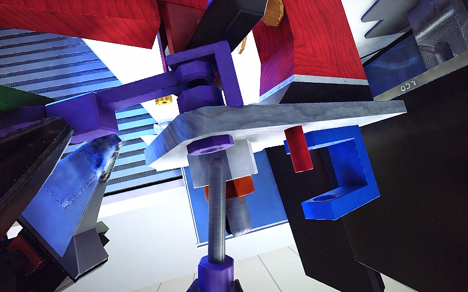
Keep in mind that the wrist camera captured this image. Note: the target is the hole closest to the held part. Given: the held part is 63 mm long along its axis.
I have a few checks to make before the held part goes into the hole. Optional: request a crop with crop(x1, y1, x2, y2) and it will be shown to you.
crop(170, 120, 270, 220)
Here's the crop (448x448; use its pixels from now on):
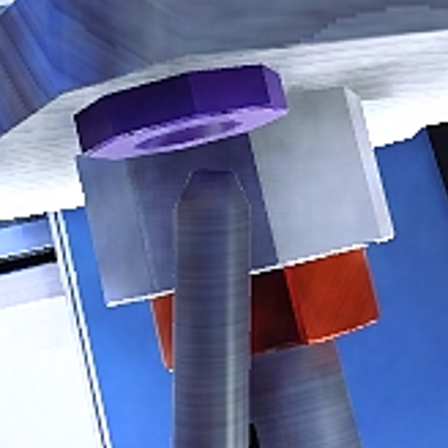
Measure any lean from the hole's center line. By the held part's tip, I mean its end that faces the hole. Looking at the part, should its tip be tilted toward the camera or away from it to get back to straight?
away
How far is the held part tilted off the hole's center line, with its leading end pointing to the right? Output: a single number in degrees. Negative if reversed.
13.4
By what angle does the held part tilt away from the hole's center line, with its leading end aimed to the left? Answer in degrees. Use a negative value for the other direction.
-13.4
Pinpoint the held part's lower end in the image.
(213, 169)
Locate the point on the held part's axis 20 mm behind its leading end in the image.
(210, 387)
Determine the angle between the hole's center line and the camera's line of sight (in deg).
82.7°
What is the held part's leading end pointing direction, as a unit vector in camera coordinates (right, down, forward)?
[0.01, -1.00, 0.04]
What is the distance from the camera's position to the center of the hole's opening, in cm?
9.5 cm
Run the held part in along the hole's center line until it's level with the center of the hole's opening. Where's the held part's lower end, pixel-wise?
(204, 131)
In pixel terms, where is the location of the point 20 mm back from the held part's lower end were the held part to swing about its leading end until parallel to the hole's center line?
(263, 385)
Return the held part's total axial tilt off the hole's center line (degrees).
14.7°
